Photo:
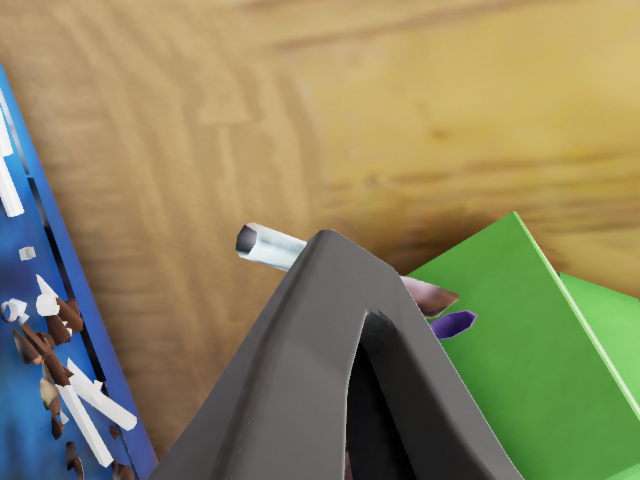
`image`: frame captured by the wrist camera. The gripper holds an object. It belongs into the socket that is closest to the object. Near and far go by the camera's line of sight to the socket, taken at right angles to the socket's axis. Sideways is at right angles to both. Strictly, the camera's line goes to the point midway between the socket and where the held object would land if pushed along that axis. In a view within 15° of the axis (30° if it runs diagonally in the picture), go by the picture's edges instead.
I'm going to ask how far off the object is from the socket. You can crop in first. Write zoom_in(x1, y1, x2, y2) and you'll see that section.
zoom_in(390, 230, 500, 340)
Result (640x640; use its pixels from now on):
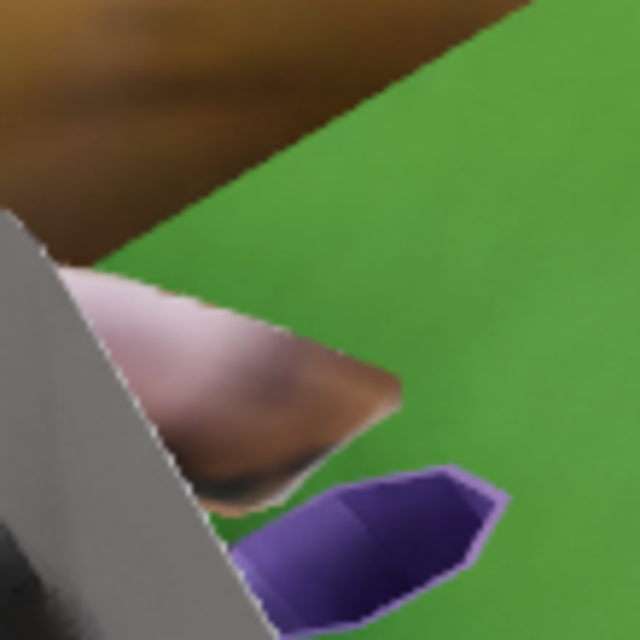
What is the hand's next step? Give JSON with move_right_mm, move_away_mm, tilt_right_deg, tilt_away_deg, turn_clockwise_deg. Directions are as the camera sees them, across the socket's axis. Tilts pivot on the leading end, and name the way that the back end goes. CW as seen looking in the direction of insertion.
{"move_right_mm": -1.6, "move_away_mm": -0.7, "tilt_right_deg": 19, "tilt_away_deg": 7, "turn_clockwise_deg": 0}
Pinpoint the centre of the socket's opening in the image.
(347, 555)
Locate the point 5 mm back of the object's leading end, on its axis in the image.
(223, 420)
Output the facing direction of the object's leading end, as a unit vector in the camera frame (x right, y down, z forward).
[0.74, 0.27, 0.62]
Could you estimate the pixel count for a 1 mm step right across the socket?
34.8
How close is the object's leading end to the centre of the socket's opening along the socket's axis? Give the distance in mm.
2.6 mm
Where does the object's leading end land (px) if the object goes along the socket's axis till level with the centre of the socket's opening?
(377, 506)
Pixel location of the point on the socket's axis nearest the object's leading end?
(305, 509)
